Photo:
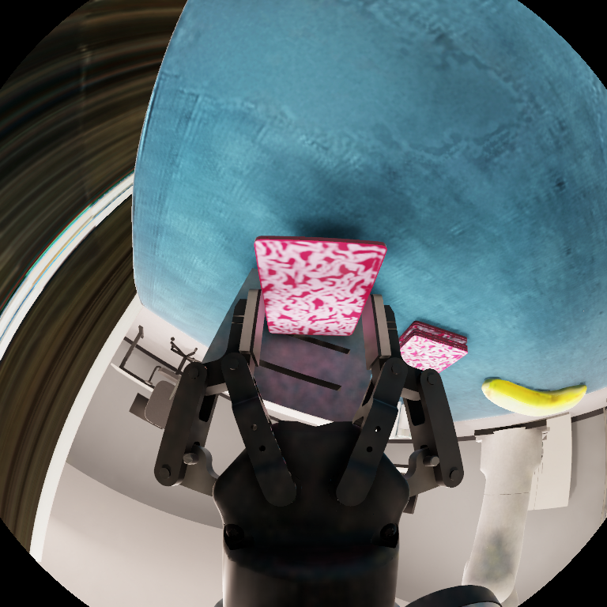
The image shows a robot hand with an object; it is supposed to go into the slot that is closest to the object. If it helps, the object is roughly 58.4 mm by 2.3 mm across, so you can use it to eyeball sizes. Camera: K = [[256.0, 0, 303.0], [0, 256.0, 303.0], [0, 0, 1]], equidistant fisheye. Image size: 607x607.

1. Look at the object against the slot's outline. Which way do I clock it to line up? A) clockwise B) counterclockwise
A
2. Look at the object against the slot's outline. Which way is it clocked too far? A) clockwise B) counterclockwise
B
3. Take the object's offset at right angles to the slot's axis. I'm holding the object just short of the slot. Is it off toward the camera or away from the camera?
It's off away from the camera.
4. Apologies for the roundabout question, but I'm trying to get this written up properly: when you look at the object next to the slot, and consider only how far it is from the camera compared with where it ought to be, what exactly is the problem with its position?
It's too far from the camera
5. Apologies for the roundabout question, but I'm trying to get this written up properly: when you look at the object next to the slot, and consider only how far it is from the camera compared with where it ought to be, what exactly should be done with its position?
Move it closer to the camera
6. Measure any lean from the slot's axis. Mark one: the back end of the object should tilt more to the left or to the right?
right
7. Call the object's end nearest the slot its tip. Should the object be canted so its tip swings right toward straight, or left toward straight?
Left
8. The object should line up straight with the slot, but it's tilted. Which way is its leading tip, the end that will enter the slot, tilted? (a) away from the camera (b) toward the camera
a
